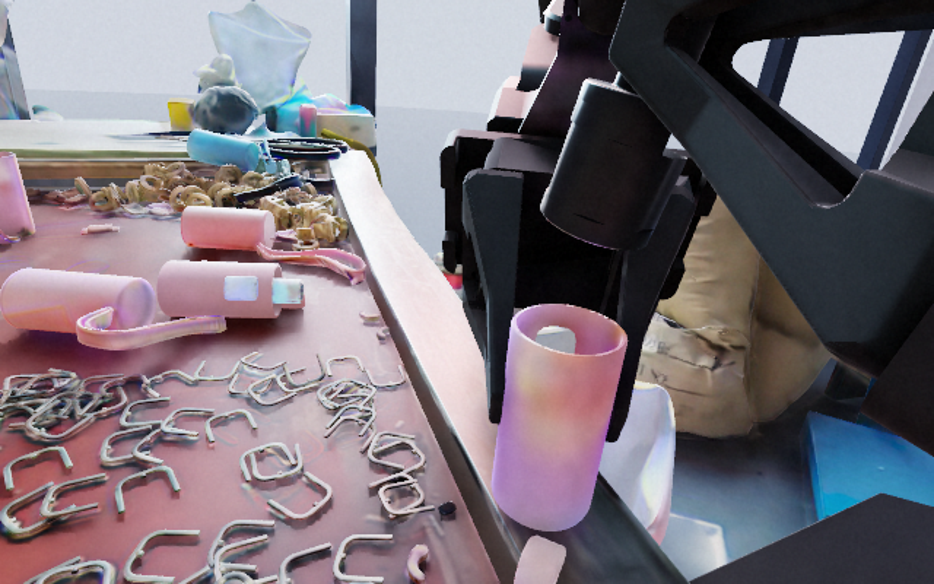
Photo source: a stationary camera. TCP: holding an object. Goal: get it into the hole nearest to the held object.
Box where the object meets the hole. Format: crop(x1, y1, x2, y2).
crop(420, 20, 770, 370)
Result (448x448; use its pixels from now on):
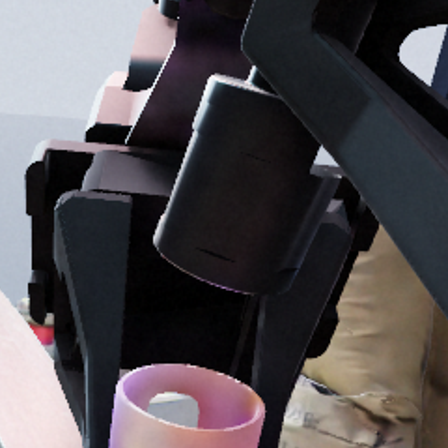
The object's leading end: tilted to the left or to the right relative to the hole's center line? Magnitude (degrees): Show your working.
Leading end at (219, 264)
20 mm back along its center line: (261, 162)
If it were straight, that would be at (238, 157)
The difference has a component of 23.0 px to the right
At about 5.74 px/mm, that's 23.0 / 5.74 = 4.0 mm
Its tail end leans asin(4.0 / 20) = 12° that way, so its leading end points to the left
Answer: left, 12°
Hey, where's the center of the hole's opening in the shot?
(189, 394)
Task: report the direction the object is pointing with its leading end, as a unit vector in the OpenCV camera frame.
[-0.26, 0.85, 0.46]
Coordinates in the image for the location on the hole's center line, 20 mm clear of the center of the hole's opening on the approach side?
(205, 305)
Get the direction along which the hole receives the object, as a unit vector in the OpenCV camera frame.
[-0.08, 0.91, 0.40]
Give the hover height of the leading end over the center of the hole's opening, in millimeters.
28.8 mm
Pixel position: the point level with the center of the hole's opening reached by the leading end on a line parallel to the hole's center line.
(195, 397)
